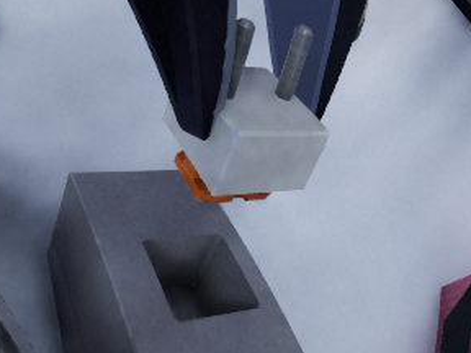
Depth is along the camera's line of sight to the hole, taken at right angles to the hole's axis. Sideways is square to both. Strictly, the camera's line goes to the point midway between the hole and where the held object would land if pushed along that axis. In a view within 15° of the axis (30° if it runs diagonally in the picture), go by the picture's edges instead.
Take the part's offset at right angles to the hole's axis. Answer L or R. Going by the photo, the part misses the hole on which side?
L
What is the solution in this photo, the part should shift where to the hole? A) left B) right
B
